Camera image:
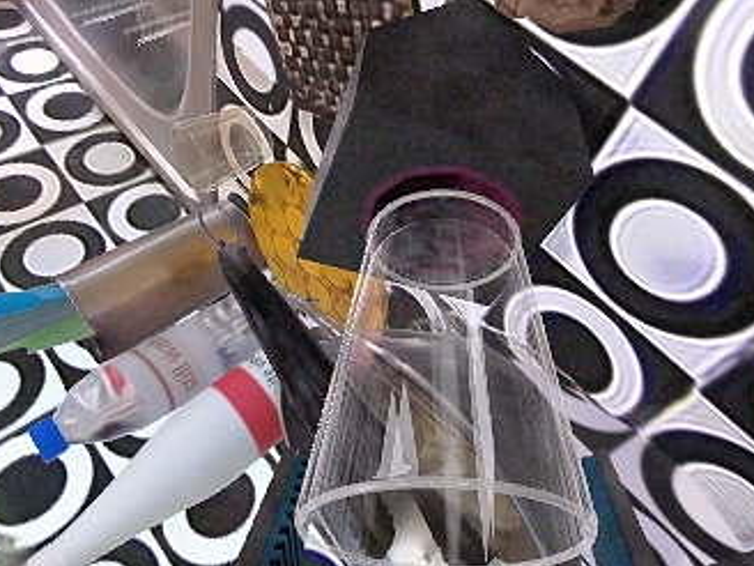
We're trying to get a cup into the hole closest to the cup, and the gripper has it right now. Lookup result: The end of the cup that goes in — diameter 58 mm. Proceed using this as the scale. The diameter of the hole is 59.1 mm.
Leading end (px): (443,242)
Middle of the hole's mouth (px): (441,224)
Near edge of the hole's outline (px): (441,171)
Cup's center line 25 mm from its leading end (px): (443,304)
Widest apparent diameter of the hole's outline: 144 px
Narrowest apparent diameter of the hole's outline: 95 px
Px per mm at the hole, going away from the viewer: 1.6
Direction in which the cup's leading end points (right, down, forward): [0.04, -0.70, 0.71]
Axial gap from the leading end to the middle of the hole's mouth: 31.9 mm
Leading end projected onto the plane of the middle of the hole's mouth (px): (443,177)
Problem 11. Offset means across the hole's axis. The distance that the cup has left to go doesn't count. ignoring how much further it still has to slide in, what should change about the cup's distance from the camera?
make it farther
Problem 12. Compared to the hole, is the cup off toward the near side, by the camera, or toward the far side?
Toward the near side, 26.8 mm.
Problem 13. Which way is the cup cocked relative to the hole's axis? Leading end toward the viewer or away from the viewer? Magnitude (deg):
0°
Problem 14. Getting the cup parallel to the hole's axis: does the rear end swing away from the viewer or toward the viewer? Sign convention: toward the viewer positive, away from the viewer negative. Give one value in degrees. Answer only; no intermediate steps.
0
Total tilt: 0°
